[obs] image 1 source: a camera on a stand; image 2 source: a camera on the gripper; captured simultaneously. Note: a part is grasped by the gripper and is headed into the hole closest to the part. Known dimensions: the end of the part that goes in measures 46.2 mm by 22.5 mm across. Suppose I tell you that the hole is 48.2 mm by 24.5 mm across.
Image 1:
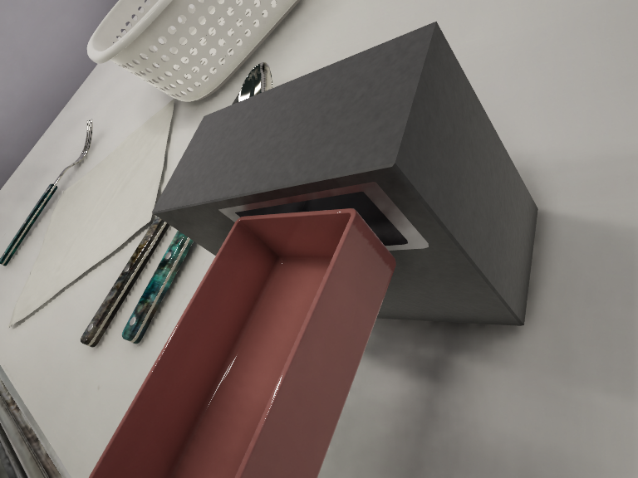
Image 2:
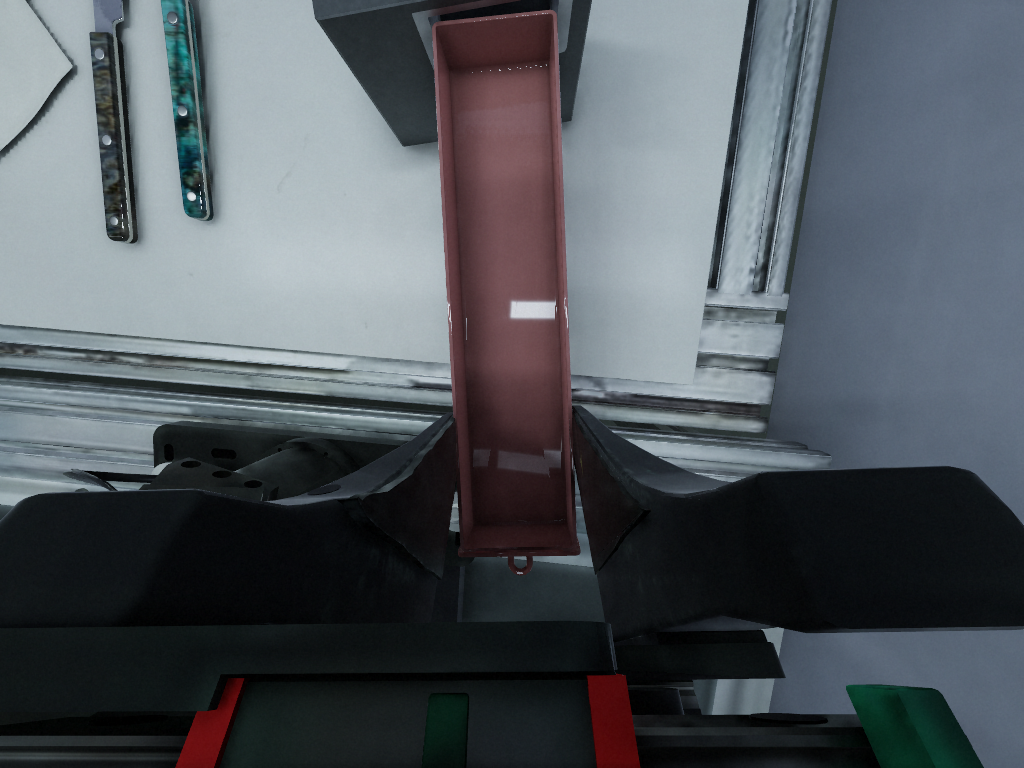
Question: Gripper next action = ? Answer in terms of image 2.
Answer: Swing the part's tail end 3° right and 4° to the far side, pivoting on its leading end. Then slide it straight in.
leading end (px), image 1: (314, 236)
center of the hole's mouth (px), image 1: (317, 227)
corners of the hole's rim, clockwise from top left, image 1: (234, 212), (362, 191), (411, 244), (285, 252)
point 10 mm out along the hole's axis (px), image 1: (306, 257)
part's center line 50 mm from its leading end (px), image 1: (233, 406)
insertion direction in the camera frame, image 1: [0.30, -0.85, 0.43]
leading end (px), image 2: (496, 42)
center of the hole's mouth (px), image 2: (496, 34)
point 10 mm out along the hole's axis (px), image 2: (498, 61)
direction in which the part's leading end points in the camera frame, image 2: [-0.05, -1.00, -0.05]
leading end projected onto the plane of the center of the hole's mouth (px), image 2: (495, 34)
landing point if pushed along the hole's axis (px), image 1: (317, 227)
